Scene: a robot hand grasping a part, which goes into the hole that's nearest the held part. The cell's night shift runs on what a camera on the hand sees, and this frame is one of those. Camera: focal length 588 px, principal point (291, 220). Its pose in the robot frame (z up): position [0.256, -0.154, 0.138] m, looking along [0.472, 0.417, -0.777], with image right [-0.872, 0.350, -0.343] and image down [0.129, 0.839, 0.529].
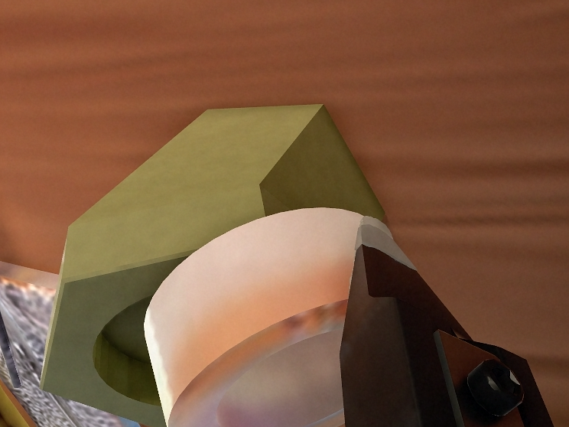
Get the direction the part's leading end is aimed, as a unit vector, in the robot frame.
[0.51, -0.46, -0.73]
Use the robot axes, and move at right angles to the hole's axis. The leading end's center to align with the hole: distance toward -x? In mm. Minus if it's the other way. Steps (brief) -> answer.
Move to the right ≈ -14.7 mm, along [-0.82, 0.29, -0.49]
Move away from the viewer ≈ 25.2 mm, along [0.42, 0.89, -0.19]
x: -14.7 × -0.82 + 25.2 × 0.42 = 22.6 mm
=> -22.6
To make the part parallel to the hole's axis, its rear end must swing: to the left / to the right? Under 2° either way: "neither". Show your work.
Leading end at (274, 300)
10 mm back along its center line: (292, 343)
If it were straight, that would be at (282, 344)
The difference has a component of 10.6 px to the right
At about 5.5 px/mm, that's 10.6 / 5.5 = 1.9 mm
Its rear end leans asin(1.9 / 10) = 11° that way, so its leading end points to the left
=> Left
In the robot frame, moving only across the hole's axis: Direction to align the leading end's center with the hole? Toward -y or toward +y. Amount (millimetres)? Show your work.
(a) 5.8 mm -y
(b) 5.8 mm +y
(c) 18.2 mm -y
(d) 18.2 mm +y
Move to the right ≈ -14.7 mm, along [-0.82, 0.29, -0.49]
Move away from the viewer ≈ 25.2 mm, along [0.42, 0.89, -0.19]
y: -14.7 × 0.29 + 25.2 × 0.89 = 18.2 mm
=> d
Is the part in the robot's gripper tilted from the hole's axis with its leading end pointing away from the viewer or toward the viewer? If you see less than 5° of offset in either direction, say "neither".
neither
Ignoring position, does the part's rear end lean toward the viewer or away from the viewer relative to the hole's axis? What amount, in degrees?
3° away
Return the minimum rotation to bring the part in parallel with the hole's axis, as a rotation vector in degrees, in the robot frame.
[7, 9, 0]
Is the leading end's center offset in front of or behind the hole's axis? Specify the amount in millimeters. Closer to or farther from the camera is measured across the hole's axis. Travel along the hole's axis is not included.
25.2 mm in front
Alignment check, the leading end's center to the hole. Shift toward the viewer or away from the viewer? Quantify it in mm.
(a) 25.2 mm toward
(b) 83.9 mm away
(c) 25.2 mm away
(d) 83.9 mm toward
c
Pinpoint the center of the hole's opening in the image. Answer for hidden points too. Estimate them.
(209, 352)
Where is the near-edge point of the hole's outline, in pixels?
(195, 283)
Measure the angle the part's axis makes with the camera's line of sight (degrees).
58
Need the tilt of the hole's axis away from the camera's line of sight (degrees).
57
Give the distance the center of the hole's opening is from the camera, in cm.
13.9 cm
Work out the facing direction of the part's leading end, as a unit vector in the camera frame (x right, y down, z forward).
[-0.35, -0.70, 0.62]
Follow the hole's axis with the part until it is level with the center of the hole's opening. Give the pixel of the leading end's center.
(269, 274)
